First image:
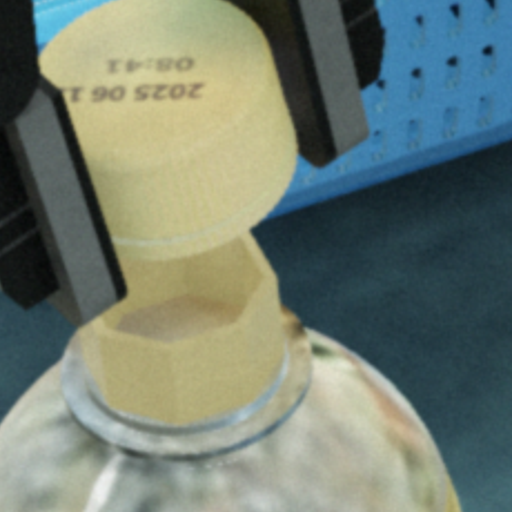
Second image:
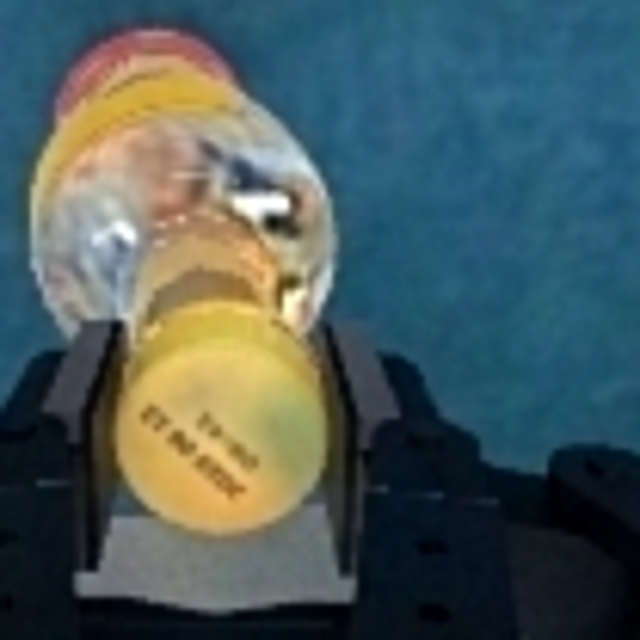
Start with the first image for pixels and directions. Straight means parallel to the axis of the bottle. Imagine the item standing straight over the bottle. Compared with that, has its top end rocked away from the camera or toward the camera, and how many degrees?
Toward the camera, 3.3 degrees.
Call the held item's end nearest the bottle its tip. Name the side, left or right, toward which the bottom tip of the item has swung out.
right
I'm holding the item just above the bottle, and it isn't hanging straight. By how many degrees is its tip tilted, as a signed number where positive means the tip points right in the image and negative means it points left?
6.0°
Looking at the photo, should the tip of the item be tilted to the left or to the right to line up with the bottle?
To the left.
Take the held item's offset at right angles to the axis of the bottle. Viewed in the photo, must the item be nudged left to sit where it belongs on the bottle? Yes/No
Yes
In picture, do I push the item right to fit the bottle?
No
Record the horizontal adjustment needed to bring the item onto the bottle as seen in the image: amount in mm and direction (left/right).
1.8 mm left
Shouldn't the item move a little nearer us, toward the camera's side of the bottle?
No
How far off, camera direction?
2.2 mm too close to the camera.
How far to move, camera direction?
2.2 mm away from the camera.
